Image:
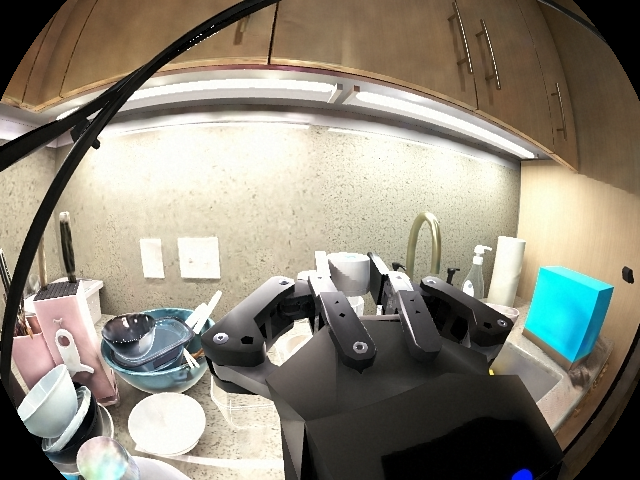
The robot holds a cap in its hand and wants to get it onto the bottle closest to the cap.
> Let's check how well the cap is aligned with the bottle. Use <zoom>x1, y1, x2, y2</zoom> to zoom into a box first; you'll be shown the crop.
<zoom>300, 230, 400, 330</zoom>
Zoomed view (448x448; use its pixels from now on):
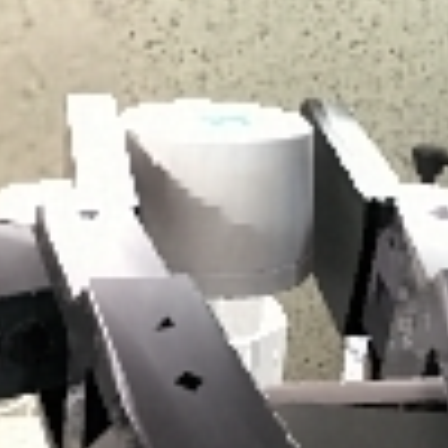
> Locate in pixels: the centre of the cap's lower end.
x=207, y=264
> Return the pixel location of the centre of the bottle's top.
x=203, y=310
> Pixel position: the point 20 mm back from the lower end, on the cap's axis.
x=214, y=138
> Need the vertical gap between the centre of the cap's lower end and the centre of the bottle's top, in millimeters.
9 mm
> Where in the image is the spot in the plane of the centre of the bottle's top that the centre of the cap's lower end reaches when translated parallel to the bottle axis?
x=203, y=315
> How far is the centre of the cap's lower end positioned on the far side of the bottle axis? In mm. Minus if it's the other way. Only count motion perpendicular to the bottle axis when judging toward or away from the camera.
-2
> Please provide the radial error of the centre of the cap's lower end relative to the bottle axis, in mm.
2 mm
